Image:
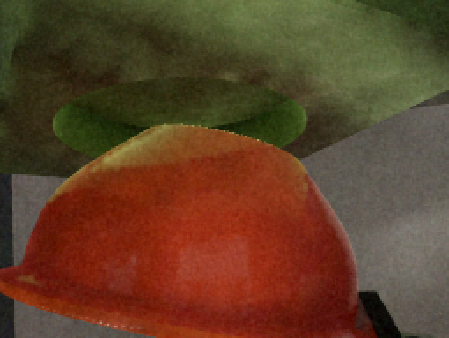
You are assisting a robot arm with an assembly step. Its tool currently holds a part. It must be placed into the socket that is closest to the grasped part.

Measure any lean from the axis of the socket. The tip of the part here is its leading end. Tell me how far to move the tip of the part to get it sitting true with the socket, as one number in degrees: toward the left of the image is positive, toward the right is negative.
15°
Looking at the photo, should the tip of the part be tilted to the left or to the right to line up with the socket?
To the left.
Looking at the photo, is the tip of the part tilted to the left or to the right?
To the right.
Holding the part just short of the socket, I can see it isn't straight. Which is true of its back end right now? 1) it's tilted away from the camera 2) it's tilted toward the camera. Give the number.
1
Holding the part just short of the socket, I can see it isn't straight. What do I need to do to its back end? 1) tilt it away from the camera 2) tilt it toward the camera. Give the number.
2
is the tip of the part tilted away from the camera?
no
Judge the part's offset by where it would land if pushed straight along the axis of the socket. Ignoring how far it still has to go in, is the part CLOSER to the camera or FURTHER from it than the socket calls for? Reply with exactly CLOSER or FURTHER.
CLOSER
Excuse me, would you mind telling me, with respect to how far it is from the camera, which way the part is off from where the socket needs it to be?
Too near the camera
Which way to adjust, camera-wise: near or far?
Far.
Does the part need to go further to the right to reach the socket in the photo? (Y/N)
N
